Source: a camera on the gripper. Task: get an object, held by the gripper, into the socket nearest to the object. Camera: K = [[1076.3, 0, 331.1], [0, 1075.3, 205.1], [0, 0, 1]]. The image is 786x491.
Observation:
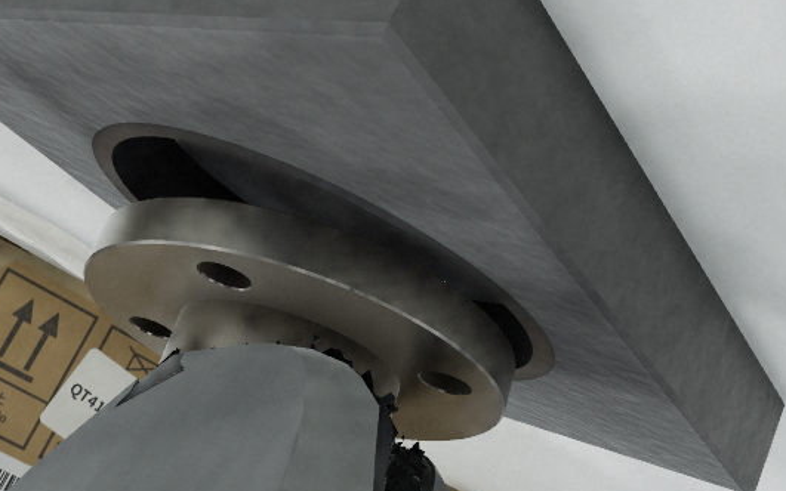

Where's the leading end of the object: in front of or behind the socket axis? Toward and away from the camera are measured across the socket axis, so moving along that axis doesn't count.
in front
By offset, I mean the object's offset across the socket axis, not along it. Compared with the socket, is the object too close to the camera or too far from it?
Too close
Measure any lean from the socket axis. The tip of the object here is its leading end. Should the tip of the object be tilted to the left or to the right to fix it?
The tip should be tilted to the right.
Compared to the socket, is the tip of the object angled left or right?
Left.
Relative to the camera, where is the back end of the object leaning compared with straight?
Toward the camera
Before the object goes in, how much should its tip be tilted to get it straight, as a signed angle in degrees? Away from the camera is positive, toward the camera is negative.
-8.4°
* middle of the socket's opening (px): (316,264)
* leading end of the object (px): (304,311)
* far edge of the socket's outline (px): (296,306)
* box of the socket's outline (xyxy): [112, 137, 532, 371]
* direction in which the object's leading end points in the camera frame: [0.31, -0.85, 0.44]
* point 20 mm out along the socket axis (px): (249,397)
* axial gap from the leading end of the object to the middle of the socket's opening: 6.8 mm
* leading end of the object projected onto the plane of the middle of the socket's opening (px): (326,266)
